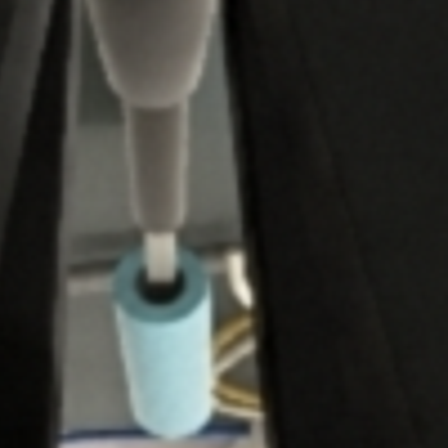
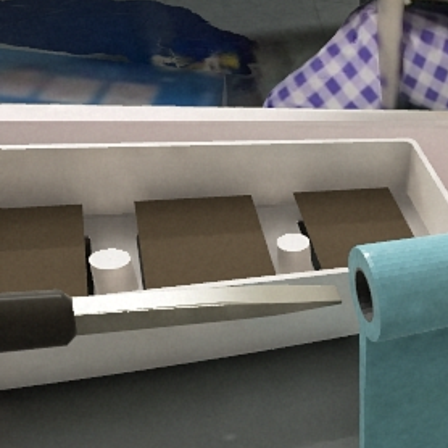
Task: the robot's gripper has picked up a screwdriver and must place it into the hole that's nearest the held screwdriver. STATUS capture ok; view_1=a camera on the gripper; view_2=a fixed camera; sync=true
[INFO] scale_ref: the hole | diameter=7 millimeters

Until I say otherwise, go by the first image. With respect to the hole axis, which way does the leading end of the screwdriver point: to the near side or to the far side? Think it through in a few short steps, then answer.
Leading end at [161, 278]
50 mm back along its center line: [156, 152]
If it were straight, that would be at [146, 112]
The difference has a component of 39.3 px to the near side
At about 7.49 px/mm, that's 39.3 / 7.49 = 5.2 mm
Its back end leans asin(5.2 / 50) = 6° that way, so its leading end points to the far side
=> far side
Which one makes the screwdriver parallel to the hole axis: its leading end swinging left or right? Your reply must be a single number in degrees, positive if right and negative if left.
1
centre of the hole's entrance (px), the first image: [160, 283]
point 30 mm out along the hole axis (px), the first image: [152, 195]
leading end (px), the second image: [339, 294]
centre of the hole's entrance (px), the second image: [363, 294]
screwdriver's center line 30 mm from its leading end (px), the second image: [51, 318]
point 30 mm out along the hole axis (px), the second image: [95, 342]
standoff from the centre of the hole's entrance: 3.2 mm
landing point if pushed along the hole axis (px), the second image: [363, 290]
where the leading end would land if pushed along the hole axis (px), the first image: [162, 286]
